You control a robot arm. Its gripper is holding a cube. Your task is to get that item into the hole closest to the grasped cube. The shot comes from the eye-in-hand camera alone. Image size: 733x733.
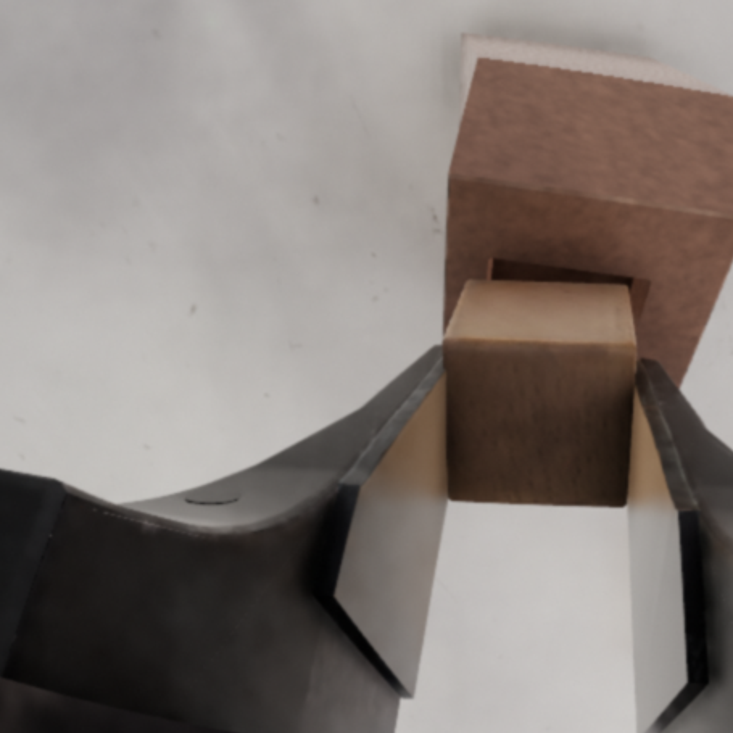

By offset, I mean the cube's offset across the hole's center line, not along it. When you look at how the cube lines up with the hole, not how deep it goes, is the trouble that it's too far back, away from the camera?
No

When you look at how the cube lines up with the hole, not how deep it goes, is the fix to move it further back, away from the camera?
Yes

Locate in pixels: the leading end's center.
(545, 354)

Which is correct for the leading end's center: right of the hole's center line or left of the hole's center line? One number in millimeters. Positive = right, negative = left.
-2

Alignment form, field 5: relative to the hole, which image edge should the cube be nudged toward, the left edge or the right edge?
Right edge

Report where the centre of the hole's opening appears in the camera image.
(560, 318)

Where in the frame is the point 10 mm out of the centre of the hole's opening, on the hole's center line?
(557, 358)

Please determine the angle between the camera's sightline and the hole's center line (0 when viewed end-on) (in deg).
52

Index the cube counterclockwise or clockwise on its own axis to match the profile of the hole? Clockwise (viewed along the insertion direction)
clockwise

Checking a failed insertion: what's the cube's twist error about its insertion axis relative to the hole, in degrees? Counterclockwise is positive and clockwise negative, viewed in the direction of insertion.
7°

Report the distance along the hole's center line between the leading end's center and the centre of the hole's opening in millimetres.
13 mm

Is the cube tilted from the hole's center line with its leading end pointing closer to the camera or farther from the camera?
farther

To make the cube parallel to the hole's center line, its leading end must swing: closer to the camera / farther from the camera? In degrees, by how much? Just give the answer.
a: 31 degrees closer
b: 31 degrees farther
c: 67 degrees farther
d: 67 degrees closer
a

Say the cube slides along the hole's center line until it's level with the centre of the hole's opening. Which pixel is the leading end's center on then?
(550, 301)

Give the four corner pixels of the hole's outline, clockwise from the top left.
(488, 257), (652, 280), (623, 371), (480, 352)
